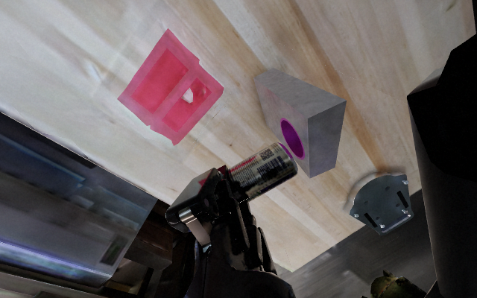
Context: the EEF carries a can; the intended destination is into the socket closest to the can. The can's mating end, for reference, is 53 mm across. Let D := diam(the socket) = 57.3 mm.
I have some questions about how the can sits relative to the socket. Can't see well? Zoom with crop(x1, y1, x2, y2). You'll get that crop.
crop(180, 60, 350, 230)
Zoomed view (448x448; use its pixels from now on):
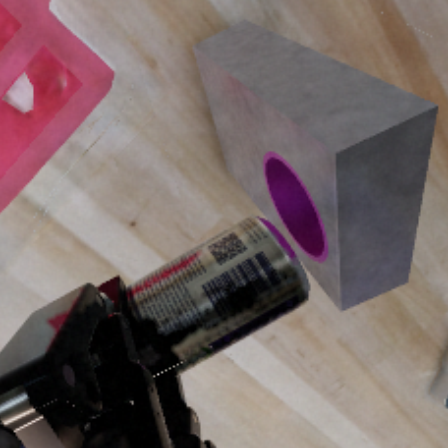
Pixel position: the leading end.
(283, 254)
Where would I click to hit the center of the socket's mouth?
(292, 207)
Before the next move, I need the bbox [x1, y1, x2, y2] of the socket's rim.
[265, 157, 323, 257]
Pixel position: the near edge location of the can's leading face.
(295, 251)
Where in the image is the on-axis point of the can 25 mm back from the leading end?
(241, 278)
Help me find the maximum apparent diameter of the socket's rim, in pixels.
110
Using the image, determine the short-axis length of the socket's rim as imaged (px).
34
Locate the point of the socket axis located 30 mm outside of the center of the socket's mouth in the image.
(239, 231)
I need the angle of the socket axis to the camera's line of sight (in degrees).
73
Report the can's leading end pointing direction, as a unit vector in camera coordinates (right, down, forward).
[0.86, -0.50, -0.05]
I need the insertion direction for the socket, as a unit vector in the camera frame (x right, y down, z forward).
[0.90, -0.42, -0.06]
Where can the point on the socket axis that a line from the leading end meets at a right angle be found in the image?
(265, 219)
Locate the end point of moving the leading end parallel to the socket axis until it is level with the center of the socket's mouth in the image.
(311, 242)
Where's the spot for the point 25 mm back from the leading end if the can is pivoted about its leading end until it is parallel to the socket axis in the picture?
(239, 274)
